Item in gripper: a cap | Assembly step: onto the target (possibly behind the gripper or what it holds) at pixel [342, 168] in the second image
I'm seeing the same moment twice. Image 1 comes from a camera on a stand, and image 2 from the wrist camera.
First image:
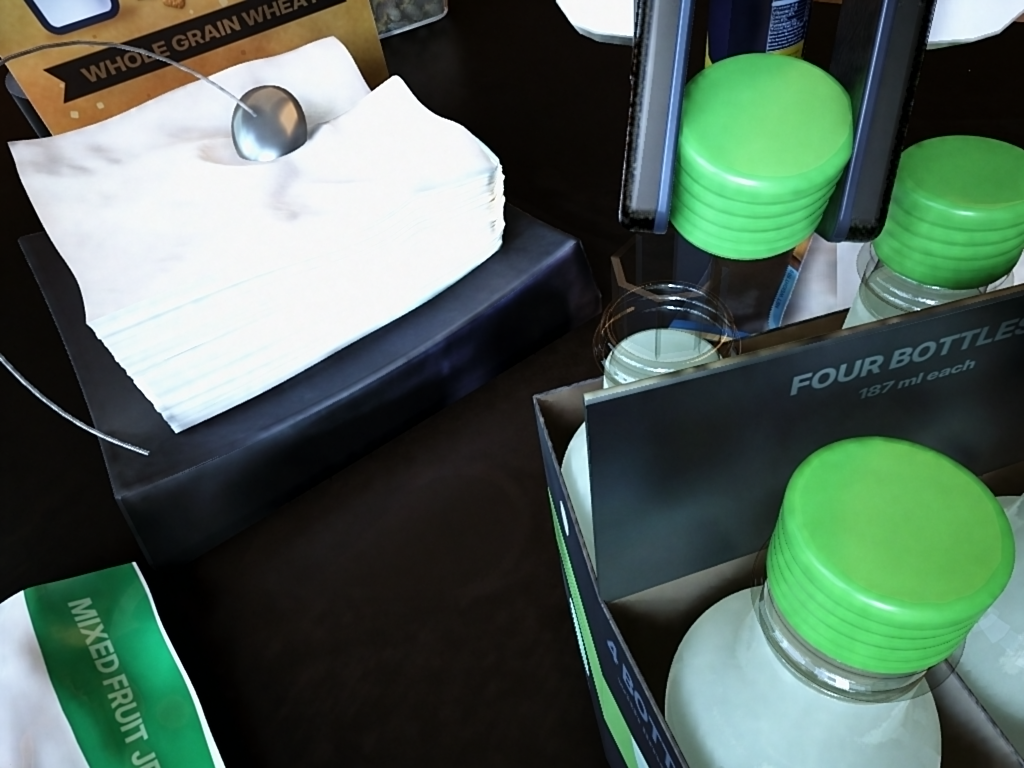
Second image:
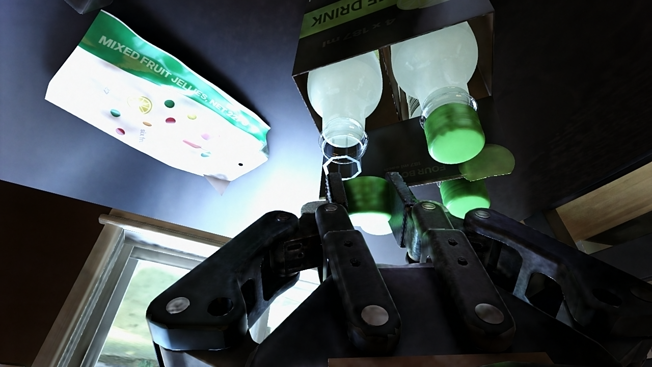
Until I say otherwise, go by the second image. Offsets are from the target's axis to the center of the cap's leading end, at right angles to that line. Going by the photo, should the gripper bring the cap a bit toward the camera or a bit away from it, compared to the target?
A bit away from the camera, 1 mm.

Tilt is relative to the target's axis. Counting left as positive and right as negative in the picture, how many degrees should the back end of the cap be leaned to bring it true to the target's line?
3°

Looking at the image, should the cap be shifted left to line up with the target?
Yes

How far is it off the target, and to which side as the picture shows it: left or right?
11 mm to the right

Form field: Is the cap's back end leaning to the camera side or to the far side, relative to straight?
The back end leans 17° to the far side.
